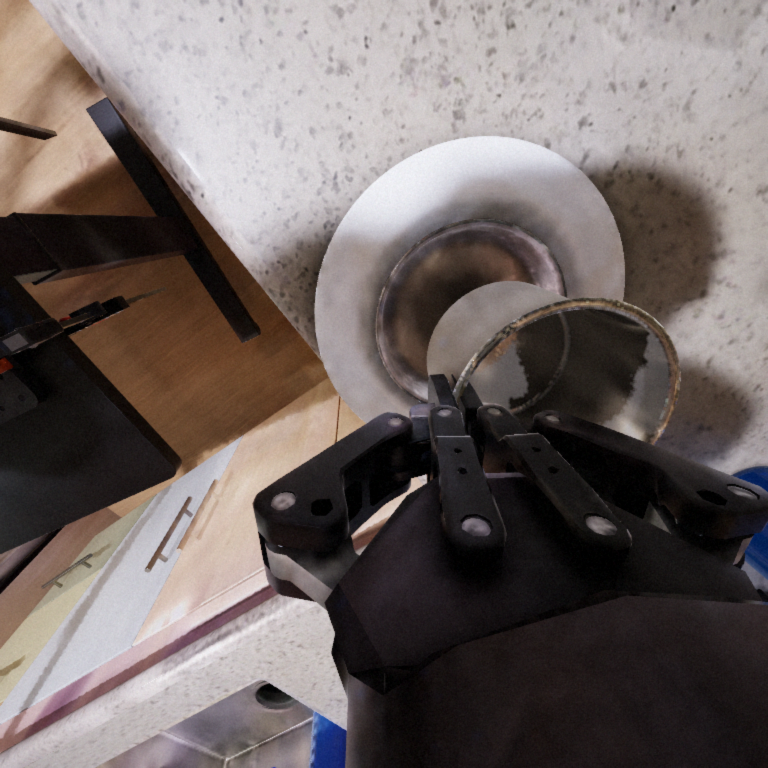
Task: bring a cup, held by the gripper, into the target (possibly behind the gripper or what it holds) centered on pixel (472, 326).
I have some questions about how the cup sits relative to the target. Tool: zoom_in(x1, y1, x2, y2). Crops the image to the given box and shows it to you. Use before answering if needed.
zoom_in(330, 120, 690, 480)
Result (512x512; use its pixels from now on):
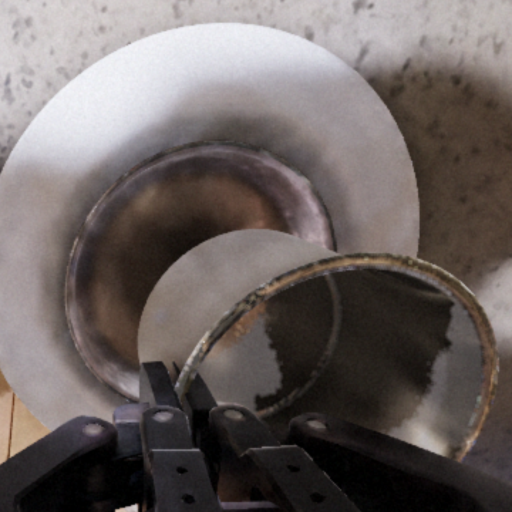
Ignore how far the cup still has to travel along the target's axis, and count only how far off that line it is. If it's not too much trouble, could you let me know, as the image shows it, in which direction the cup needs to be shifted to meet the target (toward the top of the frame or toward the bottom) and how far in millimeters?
Toward the top of the frame, 12.3 mm
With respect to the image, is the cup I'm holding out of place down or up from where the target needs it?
down
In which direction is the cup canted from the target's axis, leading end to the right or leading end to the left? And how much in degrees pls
right, 1°
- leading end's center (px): [238, 333]
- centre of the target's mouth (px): [202, 293]
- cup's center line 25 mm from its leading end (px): [260, 354]
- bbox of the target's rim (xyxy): [69, 147, 333, 410]
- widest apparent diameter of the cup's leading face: 212 px
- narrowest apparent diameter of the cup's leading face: 180 px
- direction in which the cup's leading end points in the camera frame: [-0.06, -0.41, 0.91]
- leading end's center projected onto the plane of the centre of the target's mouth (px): [219, 317]
